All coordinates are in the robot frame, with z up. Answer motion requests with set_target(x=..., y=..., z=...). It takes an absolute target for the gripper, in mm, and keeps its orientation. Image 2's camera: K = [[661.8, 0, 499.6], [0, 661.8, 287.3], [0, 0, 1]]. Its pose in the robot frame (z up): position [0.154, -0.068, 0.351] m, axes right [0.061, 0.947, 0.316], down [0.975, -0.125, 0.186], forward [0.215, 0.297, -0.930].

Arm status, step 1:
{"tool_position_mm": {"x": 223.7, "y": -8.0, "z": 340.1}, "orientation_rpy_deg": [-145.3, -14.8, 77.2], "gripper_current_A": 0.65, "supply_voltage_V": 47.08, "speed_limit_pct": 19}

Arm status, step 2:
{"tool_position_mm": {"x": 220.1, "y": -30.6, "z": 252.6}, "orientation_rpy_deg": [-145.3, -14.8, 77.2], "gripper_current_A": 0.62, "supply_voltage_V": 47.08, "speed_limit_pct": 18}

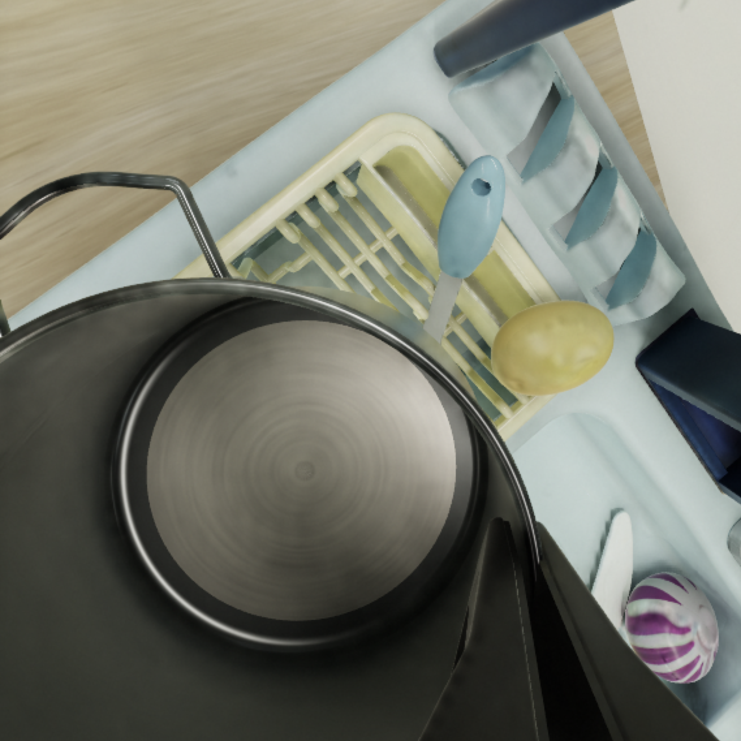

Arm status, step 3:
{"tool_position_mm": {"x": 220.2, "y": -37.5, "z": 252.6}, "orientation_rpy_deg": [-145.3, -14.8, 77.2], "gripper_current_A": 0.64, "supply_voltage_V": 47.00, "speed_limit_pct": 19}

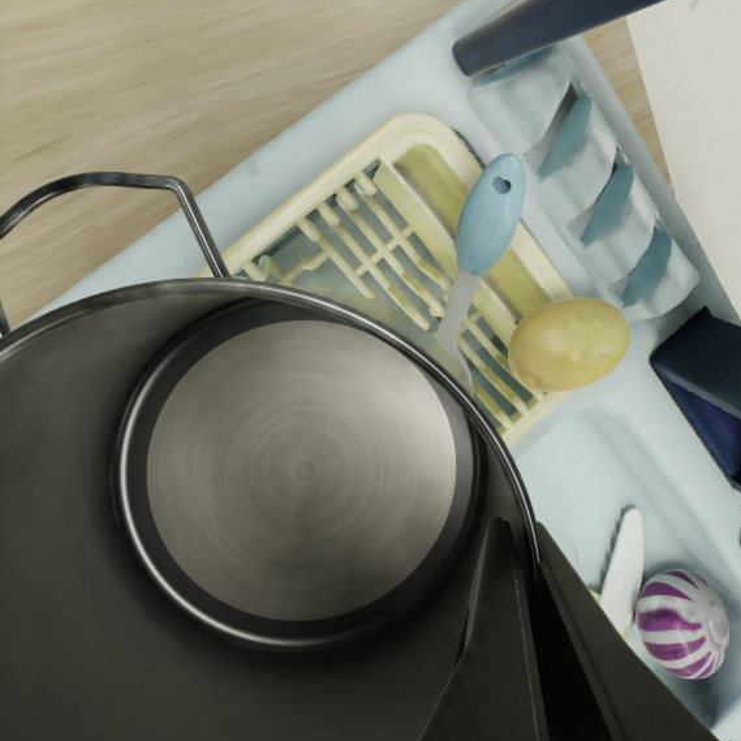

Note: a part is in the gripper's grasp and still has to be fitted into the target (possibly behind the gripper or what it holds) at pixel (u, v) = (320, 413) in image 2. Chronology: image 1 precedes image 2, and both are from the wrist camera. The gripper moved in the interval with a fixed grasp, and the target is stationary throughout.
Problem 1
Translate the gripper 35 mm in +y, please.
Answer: set_target(x=220.2, y=-2.5, z=252.6)
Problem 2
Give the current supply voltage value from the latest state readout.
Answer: 47.00 V
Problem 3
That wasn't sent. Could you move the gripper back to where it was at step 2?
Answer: set_target(x=220.1, y=-30.6, z=252.6)
